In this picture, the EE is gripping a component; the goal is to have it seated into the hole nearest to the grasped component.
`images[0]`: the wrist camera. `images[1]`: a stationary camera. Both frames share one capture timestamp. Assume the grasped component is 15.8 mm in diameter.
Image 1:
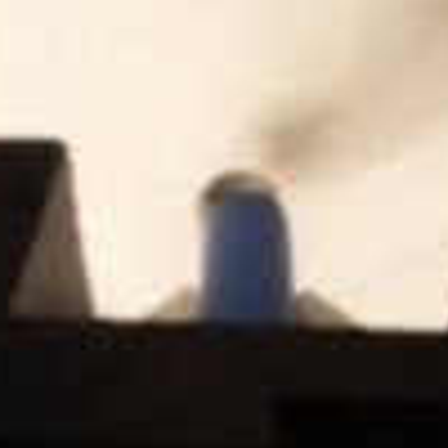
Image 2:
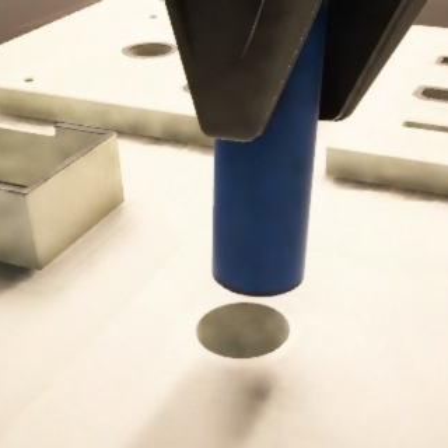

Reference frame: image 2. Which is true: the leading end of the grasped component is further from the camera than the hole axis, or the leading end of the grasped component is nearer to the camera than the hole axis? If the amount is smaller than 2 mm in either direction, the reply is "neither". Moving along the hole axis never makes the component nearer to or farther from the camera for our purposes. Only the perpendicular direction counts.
Nearer

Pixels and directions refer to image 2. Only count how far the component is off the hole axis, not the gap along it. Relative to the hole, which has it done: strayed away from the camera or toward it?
toward

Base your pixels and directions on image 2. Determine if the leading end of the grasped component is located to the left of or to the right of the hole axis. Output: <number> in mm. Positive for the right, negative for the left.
+3

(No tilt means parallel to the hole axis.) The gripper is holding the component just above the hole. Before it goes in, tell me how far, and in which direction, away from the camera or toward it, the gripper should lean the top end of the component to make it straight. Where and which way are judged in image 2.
3 degrees, toward the camera

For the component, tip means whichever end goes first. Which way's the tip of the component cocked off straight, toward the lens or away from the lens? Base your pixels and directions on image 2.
Toward

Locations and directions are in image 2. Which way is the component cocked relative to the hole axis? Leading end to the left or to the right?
Left
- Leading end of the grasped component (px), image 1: x=246, y=230
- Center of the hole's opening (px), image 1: x=240, y=211
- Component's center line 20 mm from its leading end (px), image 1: x=246, y=302
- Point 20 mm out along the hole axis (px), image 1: x=248, y=275
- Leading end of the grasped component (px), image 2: x=257, y=274
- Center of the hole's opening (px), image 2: x=242, y=328
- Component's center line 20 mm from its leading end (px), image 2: x=263, y=165
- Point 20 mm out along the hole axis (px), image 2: x=239, y=234
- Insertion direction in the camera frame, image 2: [0.01, 0.84, 0.54]
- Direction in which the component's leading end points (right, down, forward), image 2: [-0.05, 0.86, 0.50]
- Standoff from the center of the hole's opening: 14 mm
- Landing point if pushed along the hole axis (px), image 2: x=259, y=341
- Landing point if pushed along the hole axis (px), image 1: x=240, y=188
